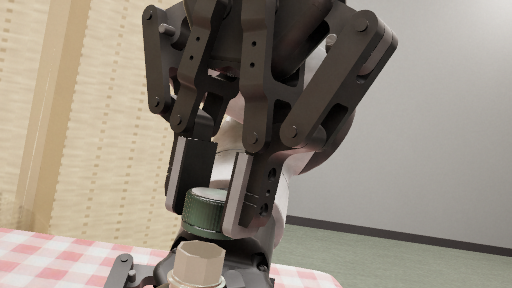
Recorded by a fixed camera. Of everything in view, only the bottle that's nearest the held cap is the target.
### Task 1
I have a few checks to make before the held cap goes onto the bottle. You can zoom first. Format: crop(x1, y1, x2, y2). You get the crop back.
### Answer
crop(160, 180, 260, 280)
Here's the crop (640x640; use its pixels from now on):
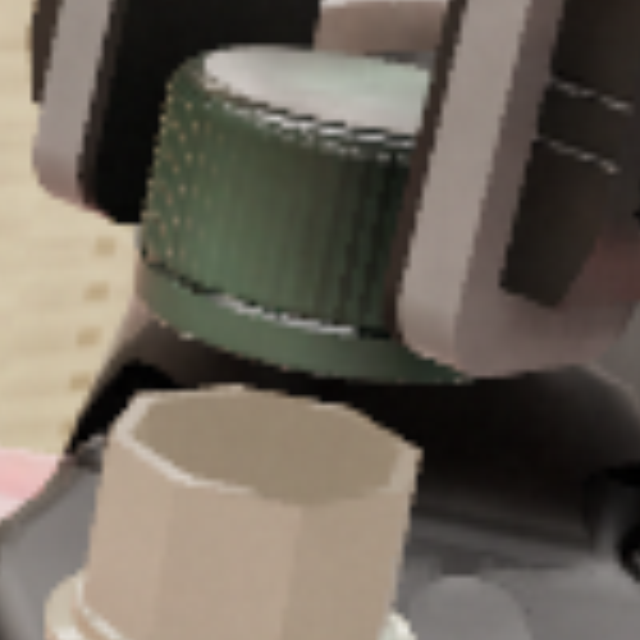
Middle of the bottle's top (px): [267, 442]
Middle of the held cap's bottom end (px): [327, 316]
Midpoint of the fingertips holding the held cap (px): [338, 185]
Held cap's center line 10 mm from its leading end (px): [352, 188]
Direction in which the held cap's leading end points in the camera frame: [-0.19, 0.98, 0.07]
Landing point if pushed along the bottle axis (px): [302, 463]
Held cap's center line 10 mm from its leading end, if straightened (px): [350, 188]
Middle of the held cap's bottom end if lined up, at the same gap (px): [292, 297]
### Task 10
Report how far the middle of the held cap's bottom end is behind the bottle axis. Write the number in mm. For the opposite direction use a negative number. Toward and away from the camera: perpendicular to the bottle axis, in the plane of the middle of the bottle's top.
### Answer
-3.3
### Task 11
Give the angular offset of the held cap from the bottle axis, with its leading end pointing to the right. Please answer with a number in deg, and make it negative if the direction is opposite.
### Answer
-1
